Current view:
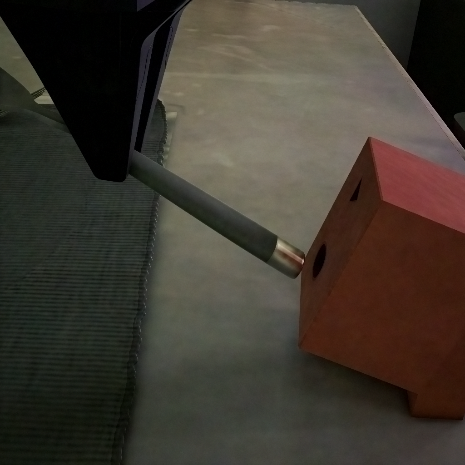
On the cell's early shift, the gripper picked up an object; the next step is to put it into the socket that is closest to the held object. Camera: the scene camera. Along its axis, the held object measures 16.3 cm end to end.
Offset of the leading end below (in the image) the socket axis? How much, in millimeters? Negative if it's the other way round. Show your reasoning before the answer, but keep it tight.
Leading end at (299, 266), socket at (319, 261)
Gap along the axis ≈ 6.4 mm
Pushed straight in, it lands at (314, 272)
Its miss has a component of 12.2 px down in the image
Scale that way ≈ 2.68 px/mm
Offset = 12.2 / 2.68 = 4.6 mm
Answer: 4.6

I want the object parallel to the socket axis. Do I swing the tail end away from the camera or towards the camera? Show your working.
If it were straight, the object would be seen about 79° from end-on
It's seen about 75° from end-on
Its tail end leans 79 - 75 = 4° towards the camera, so its leading end points away from the camera
Answer: Away

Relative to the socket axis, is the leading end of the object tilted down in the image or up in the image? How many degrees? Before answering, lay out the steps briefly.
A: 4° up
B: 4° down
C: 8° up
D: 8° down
Leading end at (299, 266)
50 mm back along its center line: (181, 200)
If it were straight, that would be at (173, 216)
The difference has a component of 18.5 px up in the image
At about 2.75 px/mm, that's 18.5 / 2.75 = 6.7 mm
Its tail end leans asin(6.7 / 50) = 8° that way, so its leading end points down in the image
Answer: D

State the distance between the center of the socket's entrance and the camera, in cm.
24.2 cm

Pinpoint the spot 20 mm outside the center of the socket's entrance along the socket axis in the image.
(269, 241)

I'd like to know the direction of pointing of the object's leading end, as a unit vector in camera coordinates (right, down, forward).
[0.86, 0.49, 0.14]

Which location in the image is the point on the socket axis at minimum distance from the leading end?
(303, 254)
